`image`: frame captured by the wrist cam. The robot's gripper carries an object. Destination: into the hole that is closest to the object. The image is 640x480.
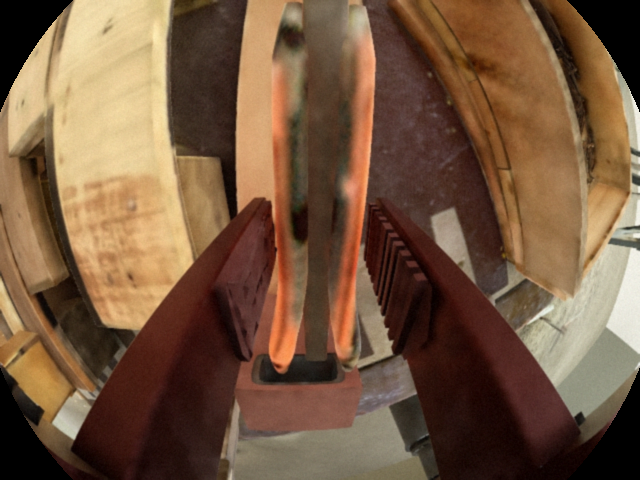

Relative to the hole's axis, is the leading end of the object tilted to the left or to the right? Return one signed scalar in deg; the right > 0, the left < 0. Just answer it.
+1
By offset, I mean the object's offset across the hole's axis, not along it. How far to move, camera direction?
3.0 mm away from the camera.
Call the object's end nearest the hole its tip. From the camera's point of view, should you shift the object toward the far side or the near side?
The far side
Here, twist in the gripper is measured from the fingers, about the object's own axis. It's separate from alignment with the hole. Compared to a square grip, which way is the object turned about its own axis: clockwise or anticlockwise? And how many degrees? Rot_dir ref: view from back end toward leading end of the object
2° anticlockwise
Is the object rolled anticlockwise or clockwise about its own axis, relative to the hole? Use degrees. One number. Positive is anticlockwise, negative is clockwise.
-2
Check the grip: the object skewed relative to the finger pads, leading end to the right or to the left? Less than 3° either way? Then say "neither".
neither
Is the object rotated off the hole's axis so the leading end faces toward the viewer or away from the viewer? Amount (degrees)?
14° away
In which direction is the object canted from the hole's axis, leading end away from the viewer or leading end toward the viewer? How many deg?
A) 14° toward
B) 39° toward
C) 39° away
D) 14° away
D
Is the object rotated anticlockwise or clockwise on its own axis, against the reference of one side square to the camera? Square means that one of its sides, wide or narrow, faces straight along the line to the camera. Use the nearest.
Anticlockwise
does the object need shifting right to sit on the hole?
no
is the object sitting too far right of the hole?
yes
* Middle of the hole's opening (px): [298, 368]
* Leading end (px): [315, 357]
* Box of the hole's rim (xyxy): [257, 354, 340, 381]
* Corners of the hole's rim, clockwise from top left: [261, 355], [334, 354], [340, 380], [257, 381]
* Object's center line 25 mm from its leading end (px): [315, 328]
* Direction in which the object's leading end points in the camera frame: [-0.03, 0.84, 0.54]
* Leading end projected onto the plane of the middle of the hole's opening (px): [314, 373]
